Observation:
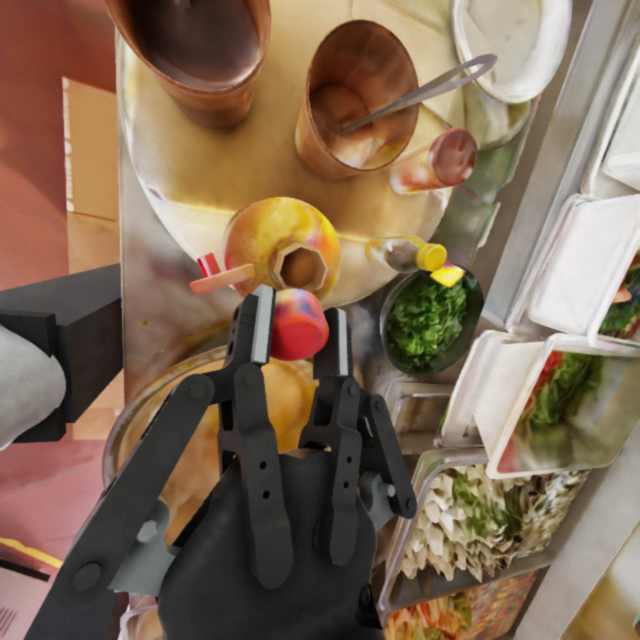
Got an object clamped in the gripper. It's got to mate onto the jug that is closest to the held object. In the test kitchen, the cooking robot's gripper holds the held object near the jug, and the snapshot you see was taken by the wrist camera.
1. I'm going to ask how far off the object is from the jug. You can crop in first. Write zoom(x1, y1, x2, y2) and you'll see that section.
zoom(190, 200, 400, 410)
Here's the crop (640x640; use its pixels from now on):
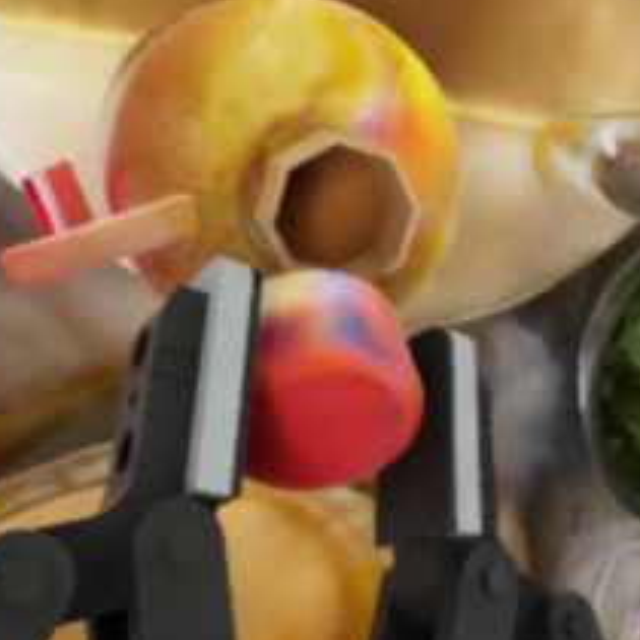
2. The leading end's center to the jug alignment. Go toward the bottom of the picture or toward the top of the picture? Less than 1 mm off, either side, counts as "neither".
up
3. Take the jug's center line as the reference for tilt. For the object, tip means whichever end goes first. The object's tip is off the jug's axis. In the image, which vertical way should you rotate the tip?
Down
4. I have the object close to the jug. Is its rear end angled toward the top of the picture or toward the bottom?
Bottom
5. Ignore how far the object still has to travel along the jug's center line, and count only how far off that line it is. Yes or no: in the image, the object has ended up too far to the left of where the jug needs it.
Yes
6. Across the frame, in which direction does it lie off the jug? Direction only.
left
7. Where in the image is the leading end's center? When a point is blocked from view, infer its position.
(303, 344)
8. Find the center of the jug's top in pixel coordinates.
(345, 217)
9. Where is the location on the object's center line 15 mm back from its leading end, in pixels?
(317, 402)
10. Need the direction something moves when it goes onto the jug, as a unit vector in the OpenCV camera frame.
[-0.27, -0.30, 0.91]
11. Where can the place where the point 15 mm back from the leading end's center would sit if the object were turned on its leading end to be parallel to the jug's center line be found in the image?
(318, 368)
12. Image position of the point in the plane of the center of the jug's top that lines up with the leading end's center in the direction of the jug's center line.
(296, 331)
